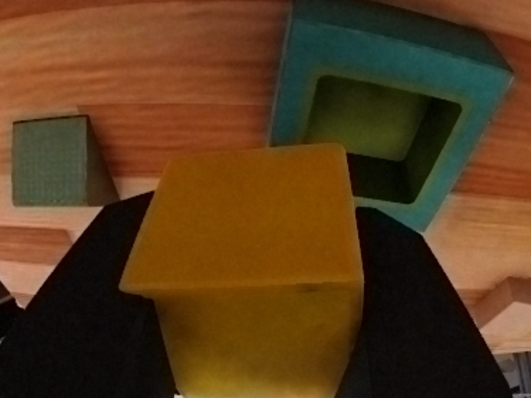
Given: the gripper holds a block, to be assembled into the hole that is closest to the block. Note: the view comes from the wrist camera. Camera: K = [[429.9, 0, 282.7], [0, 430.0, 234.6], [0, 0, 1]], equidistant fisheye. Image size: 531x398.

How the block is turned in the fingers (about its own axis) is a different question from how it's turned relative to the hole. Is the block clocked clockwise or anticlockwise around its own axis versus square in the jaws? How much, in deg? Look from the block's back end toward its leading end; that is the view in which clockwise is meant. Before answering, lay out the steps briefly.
Across its leading end, its midline runs from [187, 222] to [346, 211]
Square in the fingers, that would run from [185, 211] to [345, 223]
So it's rolled about 11° anticlockwise
Answer: 11 deg anticlockwise

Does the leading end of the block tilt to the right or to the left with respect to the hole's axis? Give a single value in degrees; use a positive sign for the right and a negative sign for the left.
-1

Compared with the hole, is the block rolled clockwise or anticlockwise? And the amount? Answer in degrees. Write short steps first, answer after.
Across its leading end, its midline runs from [187, 222] to [346, 211]
Matched to the hole, that would run from [185, 206] to [344, 228]
So it's rolled about 16° anticlockwise
Answer: 16 deg anticlockwise

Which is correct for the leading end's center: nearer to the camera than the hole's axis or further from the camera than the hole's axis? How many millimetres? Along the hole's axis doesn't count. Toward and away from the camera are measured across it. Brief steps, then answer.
Leading end at [265, 217], hole at [373, 147]
Gap along the axis ≈ 27.7 mm
Pushed straight in, it lands at [273, 124]
Its miss has a component of 28.0 px nearer to the camera
Scale that way ≈ 3.42 px/mm
Offset = 28.0 / 3.42 = 8.2 mm
Answer: 8.2 mm nearer

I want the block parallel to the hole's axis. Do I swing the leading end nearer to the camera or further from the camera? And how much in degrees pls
8 deg nearer

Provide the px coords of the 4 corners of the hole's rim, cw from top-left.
[319, 73], [464, 104], [412, 205], [291, 187]

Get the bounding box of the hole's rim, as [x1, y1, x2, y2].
[291, 73, 464, 205]

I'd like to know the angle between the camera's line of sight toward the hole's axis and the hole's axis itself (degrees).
40

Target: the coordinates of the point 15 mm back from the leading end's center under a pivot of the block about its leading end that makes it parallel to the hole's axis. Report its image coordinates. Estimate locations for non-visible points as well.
[259, 288]

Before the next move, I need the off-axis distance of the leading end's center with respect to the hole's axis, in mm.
24.1
